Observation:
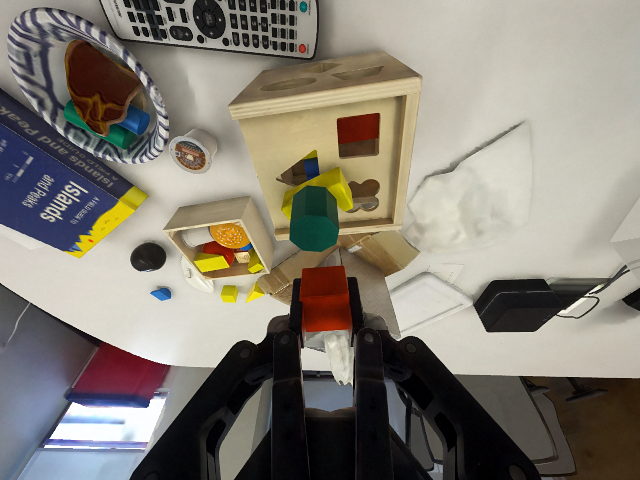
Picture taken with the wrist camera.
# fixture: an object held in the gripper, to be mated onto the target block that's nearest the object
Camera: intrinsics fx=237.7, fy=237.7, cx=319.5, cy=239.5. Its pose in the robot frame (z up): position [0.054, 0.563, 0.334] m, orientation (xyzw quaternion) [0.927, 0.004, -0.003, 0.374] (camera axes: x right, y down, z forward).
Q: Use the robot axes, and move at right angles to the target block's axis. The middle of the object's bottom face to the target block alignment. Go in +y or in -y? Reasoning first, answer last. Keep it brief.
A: Move right ≈ -8.6 mm, along [1.00, -0.01, 0.00]
Move away from the camera ≈ -13.0 mm, along [-0.01, -1.00, 0.00]
y: -8.6 × -0.01 + -13.0 × -1.0 = 13.1 mm
Answer: +y

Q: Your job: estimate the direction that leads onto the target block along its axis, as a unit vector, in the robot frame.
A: [0.00, 0.00, -1.00]

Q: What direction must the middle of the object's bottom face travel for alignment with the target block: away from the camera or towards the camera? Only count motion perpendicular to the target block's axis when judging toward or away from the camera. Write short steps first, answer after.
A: Leading end at [324, 283], target block at [313, 235]
Gap along the axis ≈ 35.4 mm
Pushed straight on, it lands at [324, 247]
Its miss has a component of 11.7 px away from the camera
Scale that way ≈ 0.9 px/mm
Offset = 11.7 / 0.9 = 13.0 mm
Answer: towards

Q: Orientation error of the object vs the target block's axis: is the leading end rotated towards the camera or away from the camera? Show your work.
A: Leading end at [324, 283]
20 mm back along its center line: [325, 304]
If it were straight, that would be at [325, 309]
The difference has a component of 3.9 px towards the camera
At about 0.83 px/mm, that's 3.9 / 0.83 = 4.7 mm
Its tail end leans asin(4.7 / 20) = 14° that way, so its leading end points away from the camera
Answer: away

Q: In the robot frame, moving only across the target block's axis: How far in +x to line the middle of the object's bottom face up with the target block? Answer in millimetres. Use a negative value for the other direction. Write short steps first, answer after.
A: Move right ≈ -8.6 mm, along [1.00, -0.01, 0.00]
Move away from the camera ≈ -13.0 mm, along [-0.01, -1.00, 0.00]
x: -8.6 × 1.0 + -13.0 × -0.01 = -8.5 mm
Answer: -8.5

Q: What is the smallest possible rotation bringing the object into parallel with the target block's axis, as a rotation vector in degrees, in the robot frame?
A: [14, -1, 0]

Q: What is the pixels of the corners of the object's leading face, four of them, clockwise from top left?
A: [301, 267], [344, 264], [346, 297], [307, 300]

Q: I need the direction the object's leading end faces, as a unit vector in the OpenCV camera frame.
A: [-0.01, -0.50, 0.86]

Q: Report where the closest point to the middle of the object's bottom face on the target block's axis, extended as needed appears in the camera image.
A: [312, 271]
